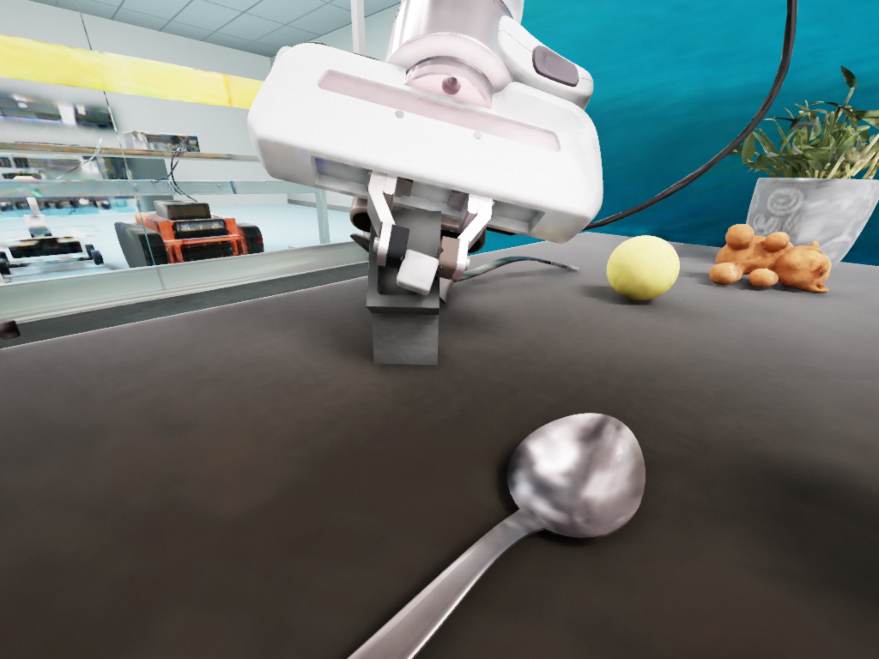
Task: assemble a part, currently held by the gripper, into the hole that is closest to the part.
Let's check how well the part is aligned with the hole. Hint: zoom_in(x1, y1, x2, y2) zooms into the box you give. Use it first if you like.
zoom_in(350, 220, 470, 340)
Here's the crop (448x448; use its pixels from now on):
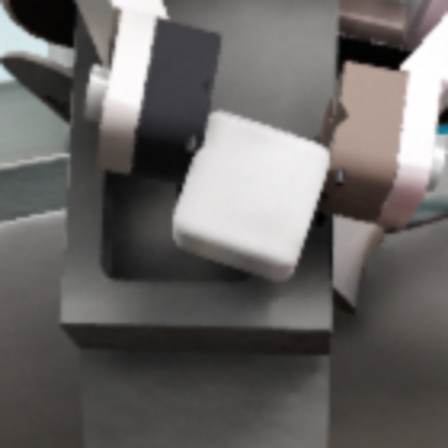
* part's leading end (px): [248, 210]
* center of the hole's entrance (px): [178, 207]
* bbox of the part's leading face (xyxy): [173, 135, 322, 285]
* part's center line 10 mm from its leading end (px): [250, 198]
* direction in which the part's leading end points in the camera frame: [-0.09, 0.04, 1.00]
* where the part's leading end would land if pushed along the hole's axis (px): [249, 217]
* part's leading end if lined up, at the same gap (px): [176, 200]
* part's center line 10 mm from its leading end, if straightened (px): [245, 190]
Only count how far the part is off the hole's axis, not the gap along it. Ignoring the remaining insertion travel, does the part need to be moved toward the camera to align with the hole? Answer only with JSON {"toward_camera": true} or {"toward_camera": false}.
{"toward_camera": false}
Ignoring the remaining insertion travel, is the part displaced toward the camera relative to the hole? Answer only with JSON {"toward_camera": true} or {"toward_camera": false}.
{"toward_camera": true}
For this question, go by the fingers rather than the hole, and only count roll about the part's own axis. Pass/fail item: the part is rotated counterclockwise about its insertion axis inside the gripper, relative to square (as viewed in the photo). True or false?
False
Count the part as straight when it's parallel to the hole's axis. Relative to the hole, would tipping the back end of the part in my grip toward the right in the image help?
No
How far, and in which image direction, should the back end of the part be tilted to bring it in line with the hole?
3° to the left
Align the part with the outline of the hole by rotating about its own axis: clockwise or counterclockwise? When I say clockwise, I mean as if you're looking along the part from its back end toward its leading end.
counterclockwise
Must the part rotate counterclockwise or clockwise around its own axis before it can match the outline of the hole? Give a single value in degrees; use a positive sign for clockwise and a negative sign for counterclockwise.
-17
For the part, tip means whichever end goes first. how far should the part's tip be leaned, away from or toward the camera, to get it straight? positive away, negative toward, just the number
-8°
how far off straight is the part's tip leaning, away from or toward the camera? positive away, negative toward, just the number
+8°
